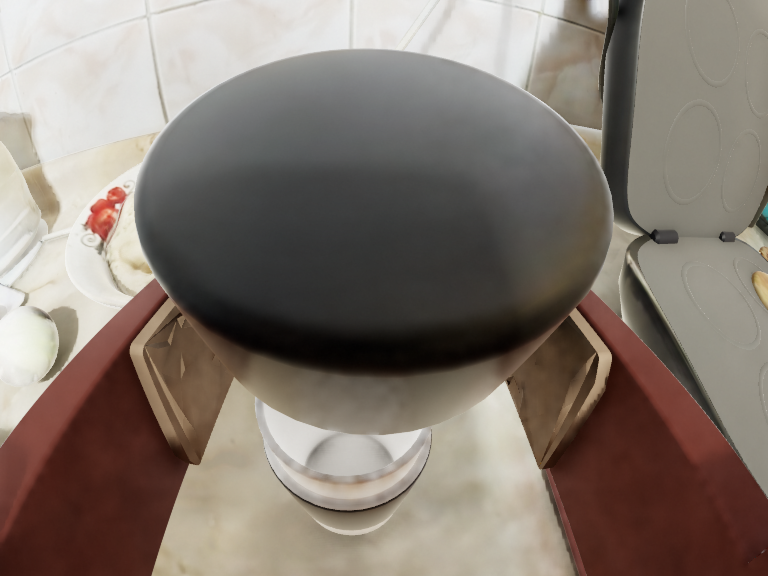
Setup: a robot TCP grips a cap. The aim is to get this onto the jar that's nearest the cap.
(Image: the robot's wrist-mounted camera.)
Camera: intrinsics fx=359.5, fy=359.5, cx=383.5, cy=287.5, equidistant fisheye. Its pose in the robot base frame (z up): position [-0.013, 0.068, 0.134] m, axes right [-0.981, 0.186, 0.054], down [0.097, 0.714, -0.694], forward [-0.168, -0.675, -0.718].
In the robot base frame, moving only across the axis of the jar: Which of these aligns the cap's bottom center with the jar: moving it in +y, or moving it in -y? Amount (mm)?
0.8 mm +y
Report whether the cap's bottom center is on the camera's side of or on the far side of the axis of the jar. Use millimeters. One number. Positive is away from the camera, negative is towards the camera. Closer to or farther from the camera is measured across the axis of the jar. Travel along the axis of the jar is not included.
1.4
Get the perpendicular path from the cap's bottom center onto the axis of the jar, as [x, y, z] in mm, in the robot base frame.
[5.2, 0.8, 0.0]
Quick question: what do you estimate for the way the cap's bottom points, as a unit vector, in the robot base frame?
[-0.03, -0.17, -0.98]
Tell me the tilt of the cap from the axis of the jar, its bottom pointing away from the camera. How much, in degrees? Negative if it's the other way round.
10
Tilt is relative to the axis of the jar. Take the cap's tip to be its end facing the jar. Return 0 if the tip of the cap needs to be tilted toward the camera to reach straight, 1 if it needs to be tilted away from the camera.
0
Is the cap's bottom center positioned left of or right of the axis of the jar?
right
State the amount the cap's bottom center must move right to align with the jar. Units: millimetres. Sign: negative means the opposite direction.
-5.1
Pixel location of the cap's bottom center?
x=371, y=258
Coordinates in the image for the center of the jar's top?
x=344, y=393
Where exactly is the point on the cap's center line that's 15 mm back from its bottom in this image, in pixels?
x=375, y=176
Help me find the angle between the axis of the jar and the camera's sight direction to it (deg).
27
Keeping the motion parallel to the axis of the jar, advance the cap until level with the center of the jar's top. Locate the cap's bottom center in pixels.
x=366, y=387
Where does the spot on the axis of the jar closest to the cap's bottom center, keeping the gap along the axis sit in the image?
x=335, y=265
